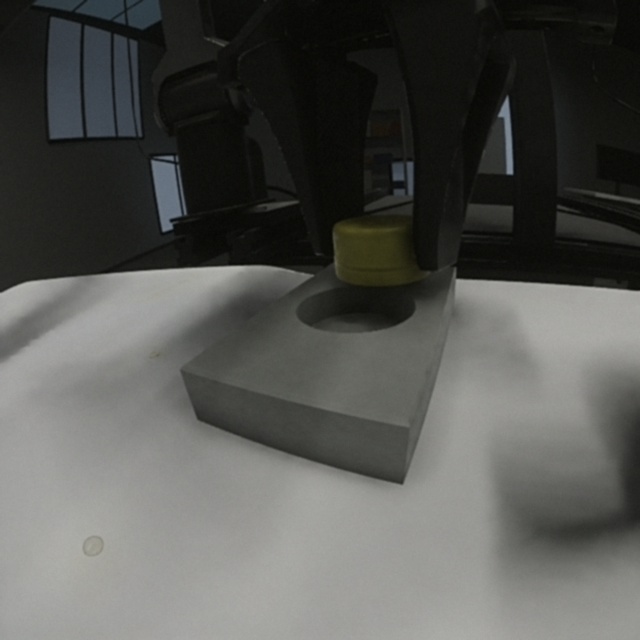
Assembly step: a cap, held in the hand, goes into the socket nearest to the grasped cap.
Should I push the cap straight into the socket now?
Not yet. Shift the cap 9 mm left and 17 mm toward the camera. Then slide it straight in.
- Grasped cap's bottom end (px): [383, 270]
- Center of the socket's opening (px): [355, 305]
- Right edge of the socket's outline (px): [415, 304]
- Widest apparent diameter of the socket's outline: 120 px
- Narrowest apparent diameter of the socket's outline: 46 px
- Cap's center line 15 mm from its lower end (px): [380, 225]
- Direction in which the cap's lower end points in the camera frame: [0.12, 0.90, 0.42]
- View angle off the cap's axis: 73°
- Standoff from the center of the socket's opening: 5 mm
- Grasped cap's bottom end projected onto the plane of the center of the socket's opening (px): [383, 285]
